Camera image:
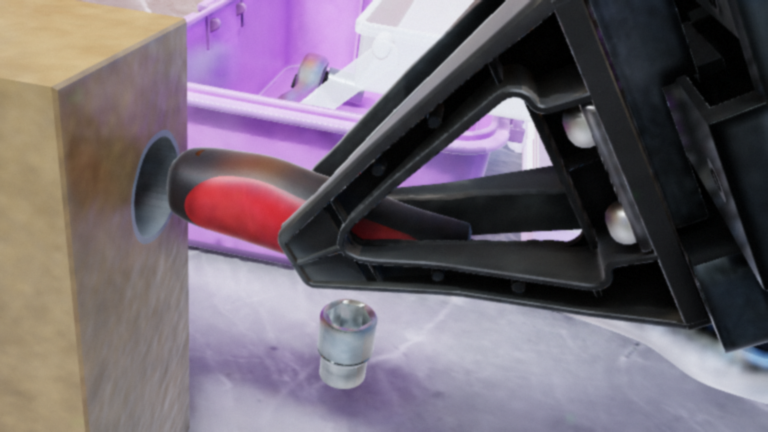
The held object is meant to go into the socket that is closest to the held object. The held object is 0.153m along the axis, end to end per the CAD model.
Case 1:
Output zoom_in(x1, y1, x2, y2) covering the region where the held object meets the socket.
zoom_in(80, 0, 470, 390)
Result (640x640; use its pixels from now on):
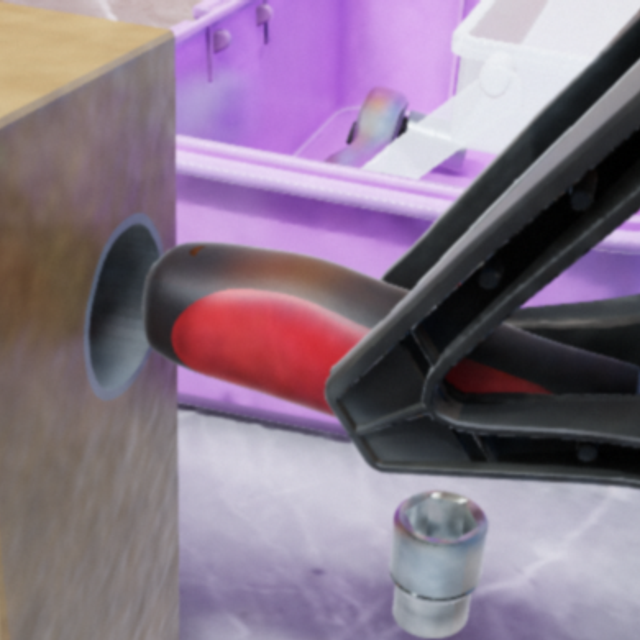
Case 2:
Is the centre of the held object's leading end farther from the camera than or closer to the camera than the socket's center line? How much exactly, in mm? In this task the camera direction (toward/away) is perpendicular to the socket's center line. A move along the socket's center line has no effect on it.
Farther, 1 mm
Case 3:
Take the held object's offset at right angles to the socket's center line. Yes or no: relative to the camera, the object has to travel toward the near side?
Yes
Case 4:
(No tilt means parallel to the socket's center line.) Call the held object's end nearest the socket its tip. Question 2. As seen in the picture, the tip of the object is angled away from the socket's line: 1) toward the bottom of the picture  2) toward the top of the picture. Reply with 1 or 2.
2
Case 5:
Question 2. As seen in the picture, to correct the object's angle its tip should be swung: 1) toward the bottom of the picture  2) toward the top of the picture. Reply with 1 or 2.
1
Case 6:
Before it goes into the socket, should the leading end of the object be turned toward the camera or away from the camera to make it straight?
away
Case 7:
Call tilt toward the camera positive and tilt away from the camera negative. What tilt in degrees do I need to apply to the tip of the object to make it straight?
-3°
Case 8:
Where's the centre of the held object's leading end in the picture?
x=152, y=288
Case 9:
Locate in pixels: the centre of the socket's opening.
x=127, y=307
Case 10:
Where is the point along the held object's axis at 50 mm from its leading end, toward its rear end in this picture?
x=499, y=389
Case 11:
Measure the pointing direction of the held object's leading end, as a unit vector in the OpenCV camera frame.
[-0.96, -0.28, 0.04]
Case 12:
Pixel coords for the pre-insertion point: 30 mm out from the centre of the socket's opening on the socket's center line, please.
x=338, y=346
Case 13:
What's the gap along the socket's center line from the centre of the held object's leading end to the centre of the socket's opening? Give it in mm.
3 mm
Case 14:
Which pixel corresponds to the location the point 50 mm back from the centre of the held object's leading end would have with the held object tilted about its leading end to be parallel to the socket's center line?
x=506, y=353
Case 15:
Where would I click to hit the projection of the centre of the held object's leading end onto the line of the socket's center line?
x=145, y=311
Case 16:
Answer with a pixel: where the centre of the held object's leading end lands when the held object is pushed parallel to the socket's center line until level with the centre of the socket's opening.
x=134, y=285
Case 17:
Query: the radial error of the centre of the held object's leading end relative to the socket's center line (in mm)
3 mm
